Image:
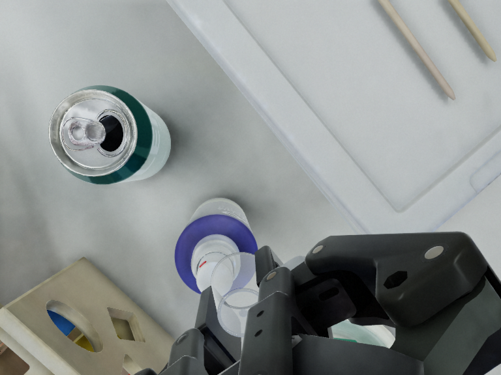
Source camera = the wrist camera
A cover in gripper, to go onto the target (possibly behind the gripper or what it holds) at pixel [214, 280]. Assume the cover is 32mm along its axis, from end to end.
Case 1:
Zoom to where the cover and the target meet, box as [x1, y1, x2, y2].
[160, 210, 290, 340]
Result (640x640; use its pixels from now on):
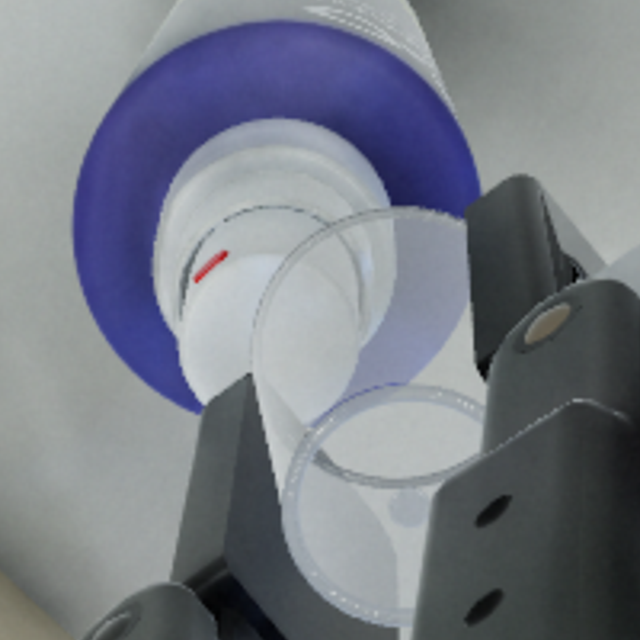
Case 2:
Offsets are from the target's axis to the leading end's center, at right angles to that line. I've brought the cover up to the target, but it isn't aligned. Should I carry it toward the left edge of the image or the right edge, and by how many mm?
The left edge, 12 mm
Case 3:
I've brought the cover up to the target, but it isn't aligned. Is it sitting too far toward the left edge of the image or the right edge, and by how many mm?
The right edge, 12 mm
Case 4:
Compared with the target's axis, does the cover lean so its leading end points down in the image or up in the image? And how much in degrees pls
6° up
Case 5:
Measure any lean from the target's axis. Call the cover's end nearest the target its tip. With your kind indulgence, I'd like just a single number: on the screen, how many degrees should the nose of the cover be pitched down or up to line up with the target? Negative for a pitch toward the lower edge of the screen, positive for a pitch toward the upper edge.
-6°
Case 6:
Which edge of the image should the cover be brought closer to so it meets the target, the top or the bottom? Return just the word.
bottom
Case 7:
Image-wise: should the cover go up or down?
Down
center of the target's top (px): (268, 344)
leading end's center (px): (398, 347)
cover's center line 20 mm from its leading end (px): (405, 443)
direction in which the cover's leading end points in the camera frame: [-0.05, -0.16, 0.99]
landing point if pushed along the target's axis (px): (391, 295)
